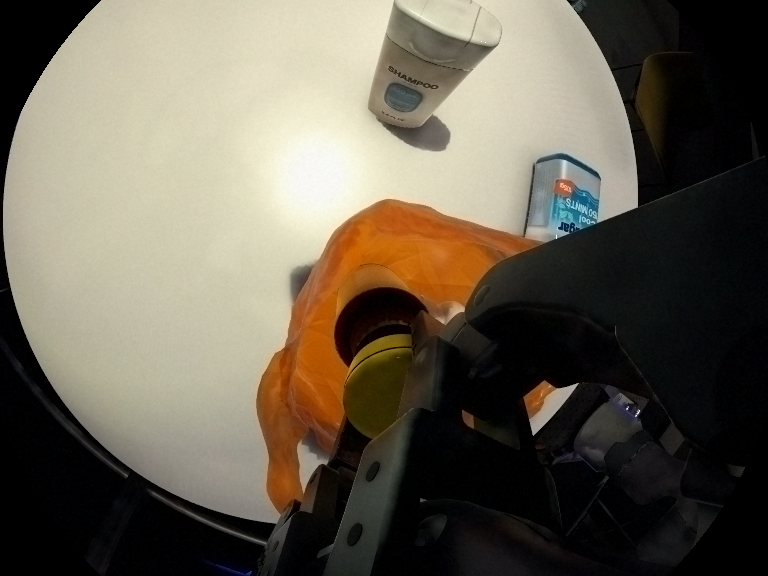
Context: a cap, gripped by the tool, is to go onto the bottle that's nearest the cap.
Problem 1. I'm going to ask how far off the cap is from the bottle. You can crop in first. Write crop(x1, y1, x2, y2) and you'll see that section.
crop(310, 280, 460, 430)
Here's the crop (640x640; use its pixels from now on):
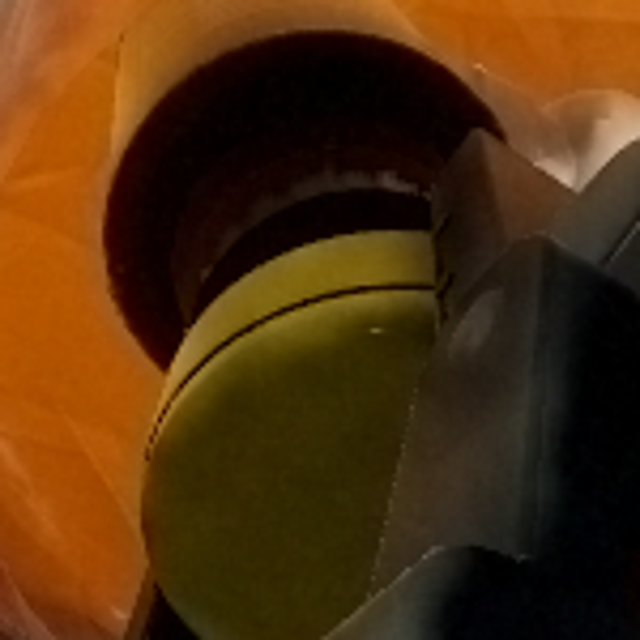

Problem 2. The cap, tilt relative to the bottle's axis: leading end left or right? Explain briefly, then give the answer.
Leading end at (387, 435)
10 mm back along its center line: (394, 503)
If it were straight, that would be at (411, 501)
The difference has a component of 17.2 px left
At about 12.5 px/mm, that's 17.2 / 12.5 = 1.4 mm
Its back end leans asin(1.4 / 10) = 8° that way, so its leading end points right
Answer: Right

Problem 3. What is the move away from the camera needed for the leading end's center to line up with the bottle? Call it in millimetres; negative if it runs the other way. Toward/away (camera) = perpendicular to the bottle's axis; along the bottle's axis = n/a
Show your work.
Leading end at (387, 435), bottle at (356, 343)
Gap along the axis ≈ 13.6 mm
Pushed straight on, it lands at (360, 361)
Its miss has a component of 17.9 px away from the camera
Scale that way ≈ 8.77 px/mm
Offset = 17.9 / 8.77 = 2.0 mm
Answer: -2.0
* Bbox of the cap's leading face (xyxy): [161, 231, 611, 601]
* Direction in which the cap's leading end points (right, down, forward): [0.00, -0.25, 0.97]
